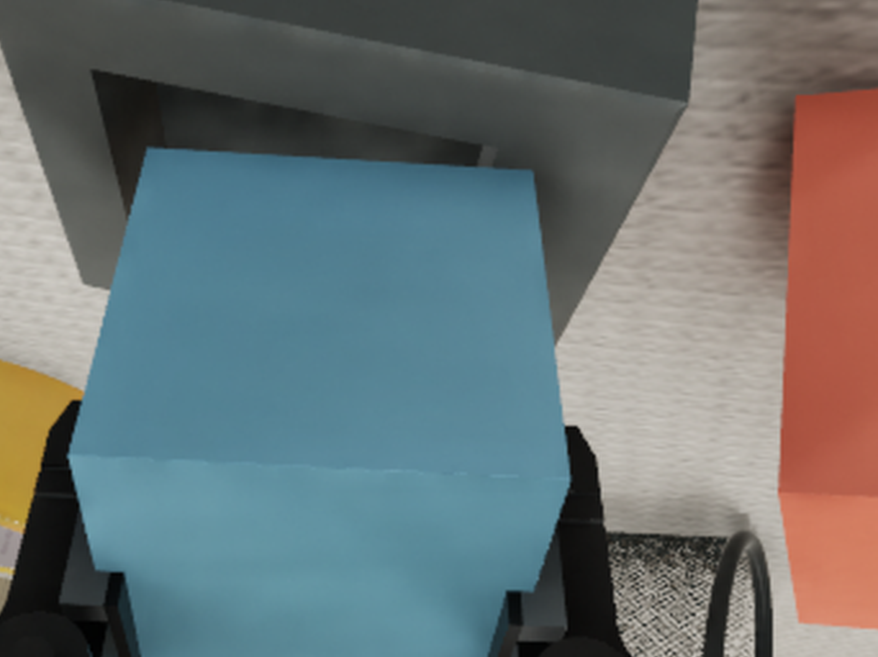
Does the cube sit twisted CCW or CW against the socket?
It sits twisted 2.6° CCW.

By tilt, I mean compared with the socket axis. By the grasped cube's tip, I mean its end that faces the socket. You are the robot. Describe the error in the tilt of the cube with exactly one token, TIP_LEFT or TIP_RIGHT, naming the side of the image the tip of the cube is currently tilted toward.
TIP_LEFT

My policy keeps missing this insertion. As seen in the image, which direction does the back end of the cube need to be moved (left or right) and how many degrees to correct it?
Left, 5.9 degrees

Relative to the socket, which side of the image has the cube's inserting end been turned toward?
Left

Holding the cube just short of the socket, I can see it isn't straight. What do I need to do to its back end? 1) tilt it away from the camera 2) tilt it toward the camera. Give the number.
1

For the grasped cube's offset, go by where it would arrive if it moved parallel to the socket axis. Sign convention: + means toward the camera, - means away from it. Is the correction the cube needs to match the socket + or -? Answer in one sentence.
The correction is -.

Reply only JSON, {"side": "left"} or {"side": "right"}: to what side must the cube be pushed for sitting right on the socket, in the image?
{"side": "left"}
